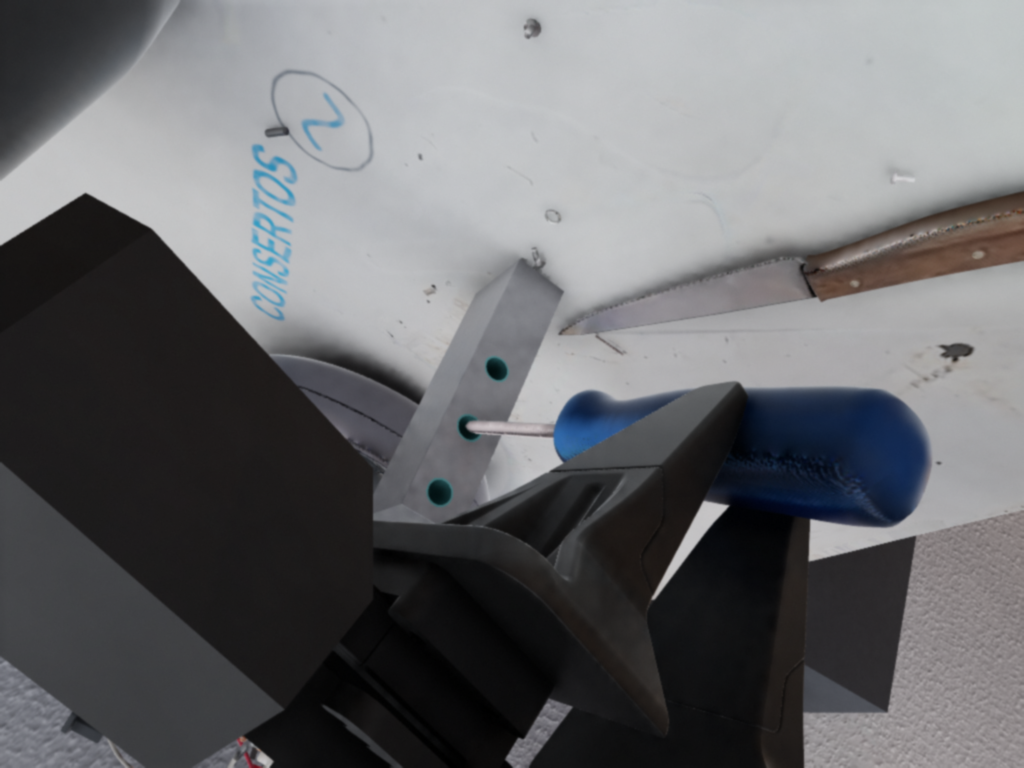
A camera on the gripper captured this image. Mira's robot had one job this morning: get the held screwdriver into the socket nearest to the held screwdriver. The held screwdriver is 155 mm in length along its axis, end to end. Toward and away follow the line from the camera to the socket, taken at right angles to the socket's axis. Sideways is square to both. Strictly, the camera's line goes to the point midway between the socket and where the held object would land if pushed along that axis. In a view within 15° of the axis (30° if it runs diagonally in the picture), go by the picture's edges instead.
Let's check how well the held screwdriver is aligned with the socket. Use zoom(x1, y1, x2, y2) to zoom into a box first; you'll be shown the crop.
zoom(410, 380, 510, 480)
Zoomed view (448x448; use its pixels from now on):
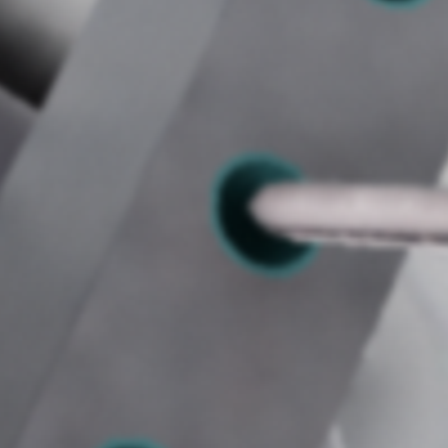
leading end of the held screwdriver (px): [252, 207]
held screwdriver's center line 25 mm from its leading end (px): [414, 220]
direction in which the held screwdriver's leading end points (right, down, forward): [-0.50, 0.02, 0.86]
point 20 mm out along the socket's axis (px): [392, 154]
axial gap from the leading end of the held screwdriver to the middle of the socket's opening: 2 mm
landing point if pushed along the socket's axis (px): [240, 213]
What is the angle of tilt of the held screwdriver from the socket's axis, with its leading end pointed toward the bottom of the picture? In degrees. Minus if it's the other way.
-13
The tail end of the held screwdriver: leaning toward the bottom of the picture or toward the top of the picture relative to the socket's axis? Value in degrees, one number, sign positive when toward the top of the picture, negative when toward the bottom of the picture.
-13
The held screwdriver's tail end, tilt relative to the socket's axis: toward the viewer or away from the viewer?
toward
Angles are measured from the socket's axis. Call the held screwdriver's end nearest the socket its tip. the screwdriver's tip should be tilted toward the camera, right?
yes
